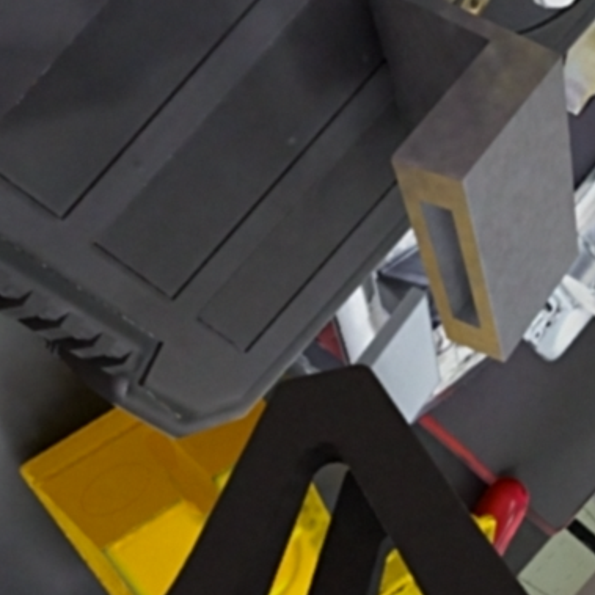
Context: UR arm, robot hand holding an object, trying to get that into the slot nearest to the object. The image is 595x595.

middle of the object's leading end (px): (428,337)
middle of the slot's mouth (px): (452,269)
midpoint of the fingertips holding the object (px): (358,422)
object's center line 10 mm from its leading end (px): (395,381)
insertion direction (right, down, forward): [0.55, -0.76, 0.36]
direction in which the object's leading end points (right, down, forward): [0.55, -0.76, 0.35]
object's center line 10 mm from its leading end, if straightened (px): (395,381)
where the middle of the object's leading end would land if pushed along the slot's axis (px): (473,277)
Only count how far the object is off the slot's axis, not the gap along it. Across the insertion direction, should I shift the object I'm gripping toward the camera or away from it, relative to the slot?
I should shift it away from the camera.
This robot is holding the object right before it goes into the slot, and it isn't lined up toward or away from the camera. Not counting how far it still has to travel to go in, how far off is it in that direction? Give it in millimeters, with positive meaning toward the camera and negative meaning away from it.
+2.4 mm
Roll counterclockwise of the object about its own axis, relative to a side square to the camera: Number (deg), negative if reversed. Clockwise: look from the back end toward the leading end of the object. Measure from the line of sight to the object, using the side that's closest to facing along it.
+24
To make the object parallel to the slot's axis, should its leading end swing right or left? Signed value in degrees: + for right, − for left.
0
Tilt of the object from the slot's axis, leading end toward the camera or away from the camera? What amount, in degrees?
0°
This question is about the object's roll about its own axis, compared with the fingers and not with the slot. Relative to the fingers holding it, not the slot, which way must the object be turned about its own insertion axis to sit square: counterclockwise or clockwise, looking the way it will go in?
Counterclockwise
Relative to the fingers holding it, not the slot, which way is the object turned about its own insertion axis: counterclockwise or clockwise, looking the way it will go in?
Clockwise
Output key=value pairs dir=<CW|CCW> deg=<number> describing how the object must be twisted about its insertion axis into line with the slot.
dir=CCW deg=8
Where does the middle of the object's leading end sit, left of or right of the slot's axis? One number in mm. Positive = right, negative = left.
+3.8
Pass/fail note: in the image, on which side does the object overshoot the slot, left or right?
Right
